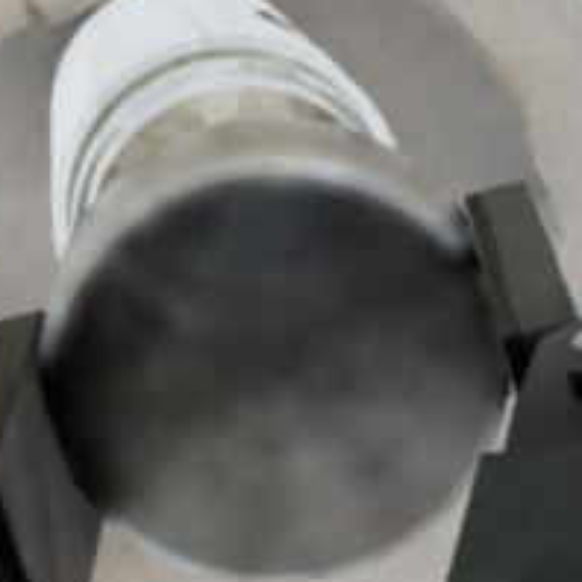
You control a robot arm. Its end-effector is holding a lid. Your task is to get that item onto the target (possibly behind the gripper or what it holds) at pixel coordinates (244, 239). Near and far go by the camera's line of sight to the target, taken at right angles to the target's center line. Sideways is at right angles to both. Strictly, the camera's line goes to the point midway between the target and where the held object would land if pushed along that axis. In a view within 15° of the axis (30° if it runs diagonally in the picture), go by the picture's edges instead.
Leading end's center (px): [274, 327]
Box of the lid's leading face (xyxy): [50, 115, 495, 524]
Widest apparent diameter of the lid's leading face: 445 px
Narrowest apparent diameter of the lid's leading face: 407 px
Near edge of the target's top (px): [177, 83]
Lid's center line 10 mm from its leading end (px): [275, 370]
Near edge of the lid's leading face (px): [187, 131]
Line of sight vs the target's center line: 15°
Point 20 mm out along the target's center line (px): [264, 284]
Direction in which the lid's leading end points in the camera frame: [-0.04, -0.33, 0.94]
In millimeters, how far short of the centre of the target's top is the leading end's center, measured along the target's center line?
Can't tell exactly from nearly end-on: roughly 8 to 30 mm. A look from the side would help.
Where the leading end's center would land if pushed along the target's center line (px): [247, 263]
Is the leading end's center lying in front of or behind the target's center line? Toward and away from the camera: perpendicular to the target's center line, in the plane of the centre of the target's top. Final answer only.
Behind
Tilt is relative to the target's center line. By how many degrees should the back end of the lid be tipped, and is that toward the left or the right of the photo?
9°, toward the right.
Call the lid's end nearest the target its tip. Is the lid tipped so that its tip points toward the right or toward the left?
Its tip points toward the right.
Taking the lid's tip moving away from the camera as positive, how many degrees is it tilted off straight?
-4°
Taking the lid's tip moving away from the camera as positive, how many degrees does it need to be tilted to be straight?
4°
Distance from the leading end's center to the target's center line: 2.9 mm
